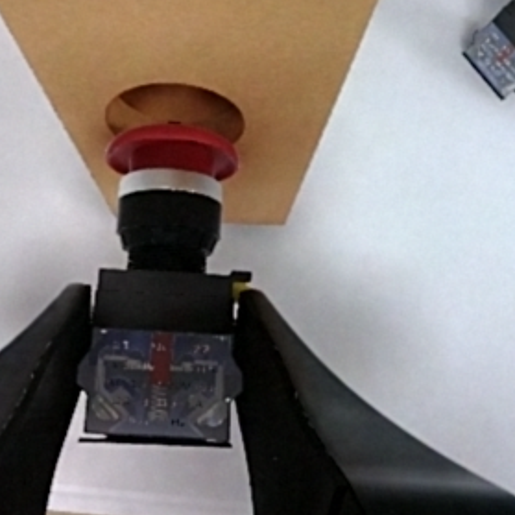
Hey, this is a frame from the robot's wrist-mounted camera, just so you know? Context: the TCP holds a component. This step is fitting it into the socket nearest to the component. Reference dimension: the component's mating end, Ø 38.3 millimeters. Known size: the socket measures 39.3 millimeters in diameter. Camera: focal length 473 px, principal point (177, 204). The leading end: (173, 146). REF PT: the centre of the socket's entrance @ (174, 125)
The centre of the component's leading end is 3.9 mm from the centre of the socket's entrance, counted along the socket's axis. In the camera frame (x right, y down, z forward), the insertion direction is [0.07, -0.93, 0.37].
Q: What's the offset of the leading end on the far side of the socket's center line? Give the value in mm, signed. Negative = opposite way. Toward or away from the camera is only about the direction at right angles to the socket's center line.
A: 5.2

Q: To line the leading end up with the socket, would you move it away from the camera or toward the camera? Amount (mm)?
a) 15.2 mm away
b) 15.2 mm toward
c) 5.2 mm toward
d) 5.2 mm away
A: c

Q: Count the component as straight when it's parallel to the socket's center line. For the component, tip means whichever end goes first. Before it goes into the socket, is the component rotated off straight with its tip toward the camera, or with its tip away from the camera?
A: It's rotated with its tip toward the camera.

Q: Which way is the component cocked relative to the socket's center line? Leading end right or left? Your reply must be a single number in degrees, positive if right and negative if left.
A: -1
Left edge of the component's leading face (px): (112, 142)
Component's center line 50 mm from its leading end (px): (162, 324)
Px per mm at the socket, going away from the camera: 1.9
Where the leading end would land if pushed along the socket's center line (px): (174, 134)
